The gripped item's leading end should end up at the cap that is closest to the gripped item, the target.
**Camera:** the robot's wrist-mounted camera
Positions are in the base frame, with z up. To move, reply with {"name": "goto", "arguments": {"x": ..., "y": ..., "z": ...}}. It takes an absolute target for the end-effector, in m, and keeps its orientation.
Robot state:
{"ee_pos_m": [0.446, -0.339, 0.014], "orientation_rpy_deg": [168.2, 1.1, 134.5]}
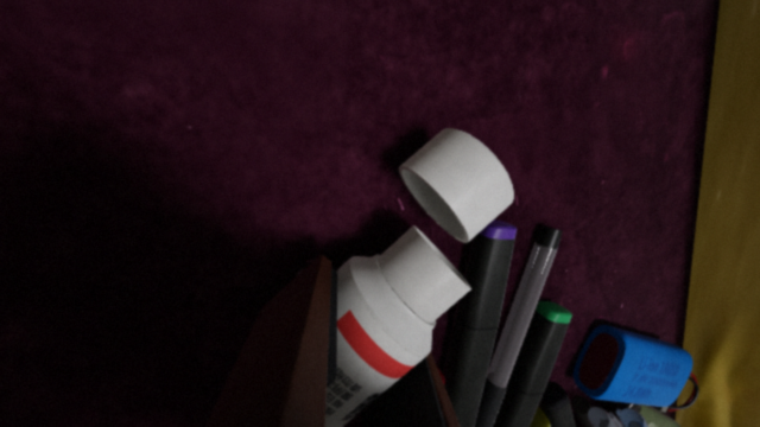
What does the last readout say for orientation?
[168.2, 1.1, 134.5]

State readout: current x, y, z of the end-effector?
[0.446, -0.339, 0.014]
